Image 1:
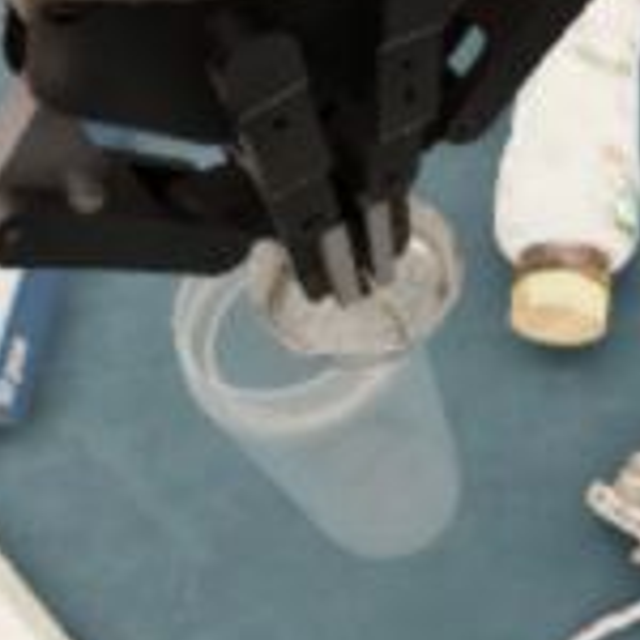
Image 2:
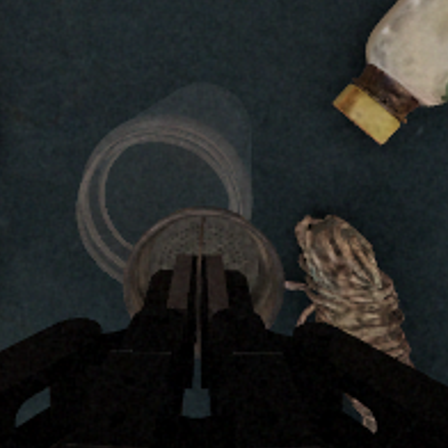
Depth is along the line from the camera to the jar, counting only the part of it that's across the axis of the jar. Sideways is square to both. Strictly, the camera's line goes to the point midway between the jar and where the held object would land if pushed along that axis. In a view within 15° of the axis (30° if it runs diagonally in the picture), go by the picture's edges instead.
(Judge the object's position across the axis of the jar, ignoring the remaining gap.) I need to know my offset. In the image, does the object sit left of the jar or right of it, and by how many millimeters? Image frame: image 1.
Right of it, 20 mm
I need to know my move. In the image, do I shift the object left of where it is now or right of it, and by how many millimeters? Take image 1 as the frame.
Left of it, 20 mm
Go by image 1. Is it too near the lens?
Yes
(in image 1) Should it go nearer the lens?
No
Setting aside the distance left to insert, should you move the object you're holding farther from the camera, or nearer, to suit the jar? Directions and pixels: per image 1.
Farther
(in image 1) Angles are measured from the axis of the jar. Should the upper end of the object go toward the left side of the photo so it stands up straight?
Yes
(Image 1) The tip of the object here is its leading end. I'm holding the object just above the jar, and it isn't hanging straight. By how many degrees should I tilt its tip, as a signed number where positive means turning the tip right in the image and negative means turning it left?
5.4°
